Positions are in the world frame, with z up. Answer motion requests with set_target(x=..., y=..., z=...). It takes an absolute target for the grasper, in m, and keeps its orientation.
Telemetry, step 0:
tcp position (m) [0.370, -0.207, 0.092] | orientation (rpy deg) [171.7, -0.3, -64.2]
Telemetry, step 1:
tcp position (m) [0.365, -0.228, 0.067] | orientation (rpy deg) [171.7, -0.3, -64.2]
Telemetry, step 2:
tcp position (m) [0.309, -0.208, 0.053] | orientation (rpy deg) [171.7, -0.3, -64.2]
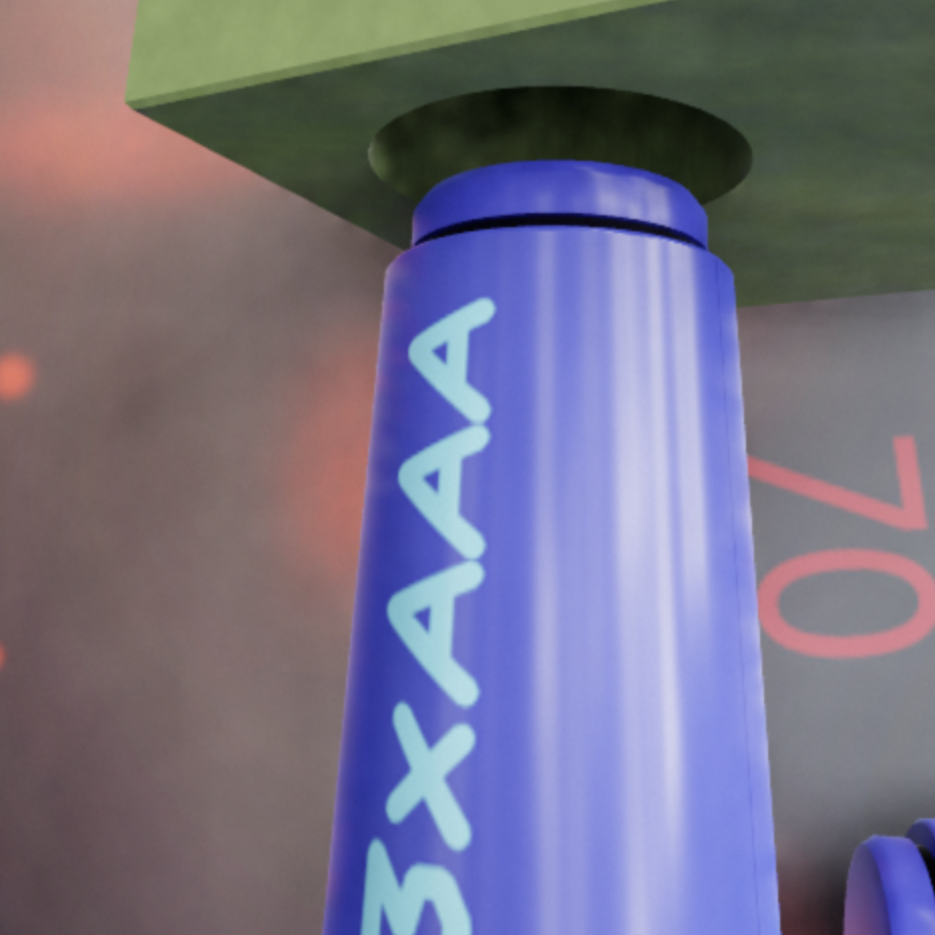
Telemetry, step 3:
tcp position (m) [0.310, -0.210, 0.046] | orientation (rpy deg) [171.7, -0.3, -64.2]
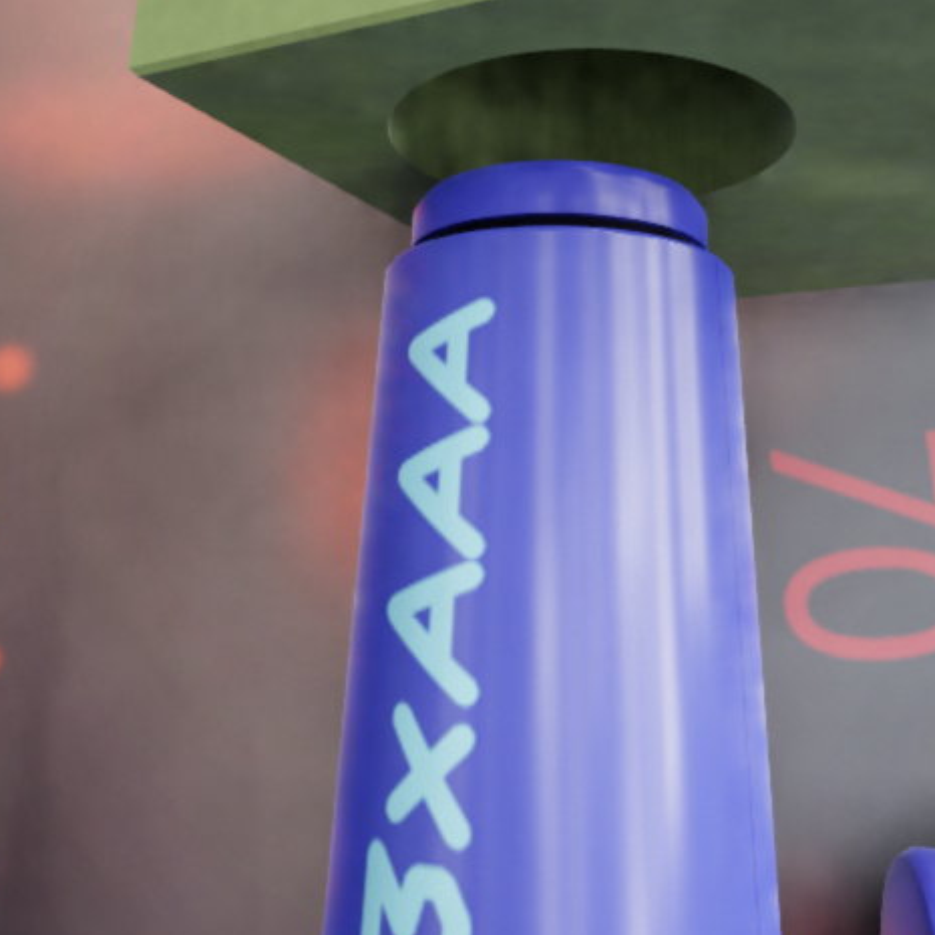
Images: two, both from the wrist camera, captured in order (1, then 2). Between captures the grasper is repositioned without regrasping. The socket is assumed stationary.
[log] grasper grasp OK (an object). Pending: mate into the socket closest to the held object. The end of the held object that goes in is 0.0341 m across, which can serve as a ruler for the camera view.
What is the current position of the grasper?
[0.310, -0.210, 0.046]
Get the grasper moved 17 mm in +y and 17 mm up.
set_target(x=0.310, y=-0.193, z=0.063)
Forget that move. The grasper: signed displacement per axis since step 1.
[-0.055, 0.018, -0.021]
